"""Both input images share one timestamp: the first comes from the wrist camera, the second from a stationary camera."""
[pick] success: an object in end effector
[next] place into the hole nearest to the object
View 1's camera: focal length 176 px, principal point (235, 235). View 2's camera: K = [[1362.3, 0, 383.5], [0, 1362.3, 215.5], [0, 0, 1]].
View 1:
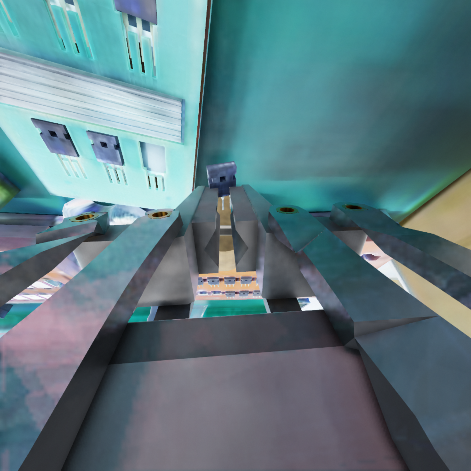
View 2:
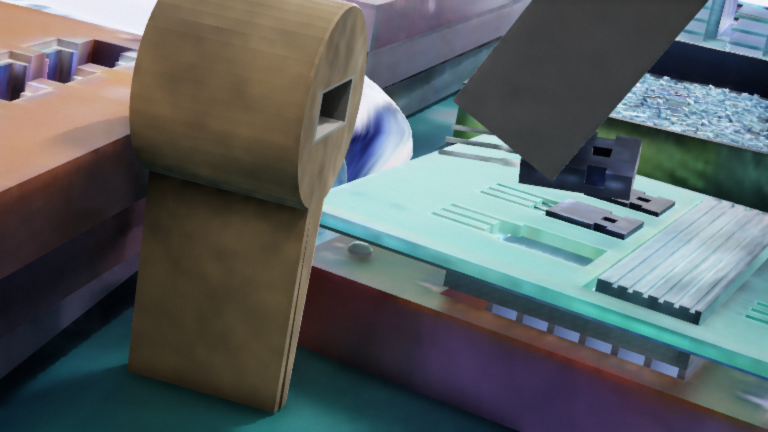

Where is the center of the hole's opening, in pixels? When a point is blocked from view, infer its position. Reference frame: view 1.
(223, 230)

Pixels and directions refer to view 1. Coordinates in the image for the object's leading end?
(223, 209)

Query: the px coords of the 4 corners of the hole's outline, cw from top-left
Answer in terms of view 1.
(211, 225), (235, 225), (235, 234), (211, 234)

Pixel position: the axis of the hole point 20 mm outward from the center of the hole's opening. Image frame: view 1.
(223, 213)

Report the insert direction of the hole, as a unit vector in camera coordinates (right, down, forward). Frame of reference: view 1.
[-0.03, 0.59, 0.81]

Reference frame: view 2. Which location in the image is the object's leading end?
(445, 138)

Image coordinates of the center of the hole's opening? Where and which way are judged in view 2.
(334, 108)

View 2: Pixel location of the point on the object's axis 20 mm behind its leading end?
(548, 155)

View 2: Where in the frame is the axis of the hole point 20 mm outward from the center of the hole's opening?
(432, 131)

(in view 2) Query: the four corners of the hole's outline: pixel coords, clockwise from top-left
(323, 93), (352, 78), (344, 121), (315, 140)

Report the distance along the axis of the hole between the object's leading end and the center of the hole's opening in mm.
22.8 mm

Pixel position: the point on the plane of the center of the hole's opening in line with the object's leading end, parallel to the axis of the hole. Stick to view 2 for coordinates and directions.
(333, 112)

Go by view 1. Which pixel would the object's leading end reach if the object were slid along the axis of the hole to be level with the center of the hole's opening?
(223, 229)

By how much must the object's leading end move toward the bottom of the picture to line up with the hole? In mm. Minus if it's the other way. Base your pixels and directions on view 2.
-0.8

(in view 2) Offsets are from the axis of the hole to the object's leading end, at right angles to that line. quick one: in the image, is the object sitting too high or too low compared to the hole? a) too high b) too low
b

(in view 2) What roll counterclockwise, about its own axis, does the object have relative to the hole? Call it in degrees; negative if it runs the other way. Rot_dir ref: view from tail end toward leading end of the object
16

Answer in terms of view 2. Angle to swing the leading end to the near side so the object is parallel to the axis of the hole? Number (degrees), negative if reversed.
1

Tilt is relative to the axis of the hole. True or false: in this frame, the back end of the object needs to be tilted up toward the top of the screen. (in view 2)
False

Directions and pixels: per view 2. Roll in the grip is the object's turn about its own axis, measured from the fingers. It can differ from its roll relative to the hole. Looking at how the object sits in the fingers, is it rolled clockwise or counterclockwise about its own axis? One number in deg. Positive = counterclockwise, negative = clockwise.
13

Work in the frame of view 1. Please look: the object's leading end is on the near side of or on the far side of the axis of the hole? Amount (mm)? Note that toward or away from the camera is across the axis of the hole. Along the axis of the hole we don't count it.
0.7 mm to the far side

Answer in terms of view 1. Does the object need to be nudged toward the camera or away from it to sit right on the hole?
Toward it
